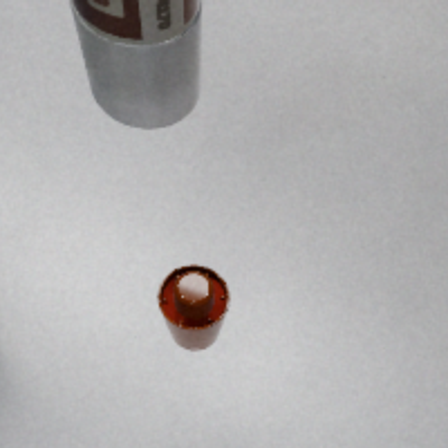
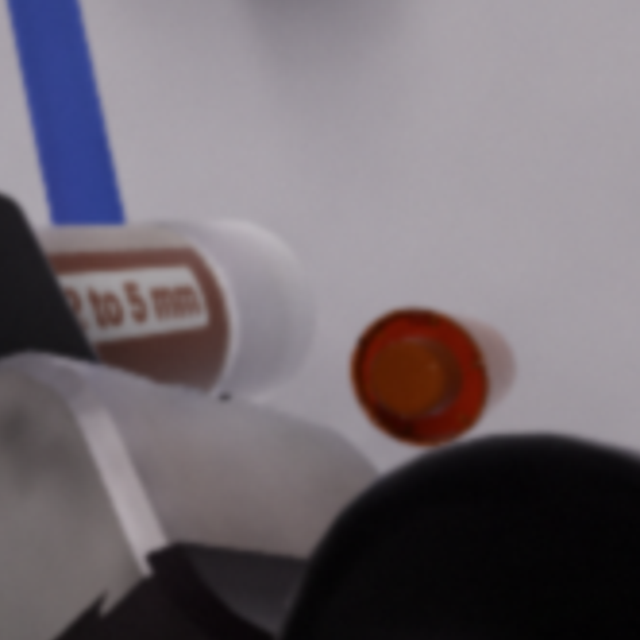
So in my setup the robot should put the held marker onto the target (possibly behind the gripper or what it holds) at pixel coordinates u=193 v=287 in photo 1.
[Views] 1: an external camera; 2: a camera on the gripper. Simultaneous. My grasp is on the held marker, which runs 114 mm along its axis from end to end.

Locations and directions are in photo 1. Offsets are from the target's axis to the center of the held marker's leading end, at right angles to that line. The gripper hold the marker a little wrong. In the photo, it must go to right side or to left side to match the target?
Right side

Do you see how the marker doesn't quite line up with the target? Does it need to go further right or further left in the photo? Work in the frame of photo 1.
It needs to go further right.

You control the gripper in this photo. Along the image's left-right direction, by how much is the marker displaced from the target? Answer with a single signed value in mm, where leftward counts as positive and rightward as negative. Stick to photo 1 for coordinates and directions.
+6 mm

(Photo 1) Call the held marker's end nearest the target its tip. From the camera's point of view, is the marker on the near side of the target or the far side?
The far side.
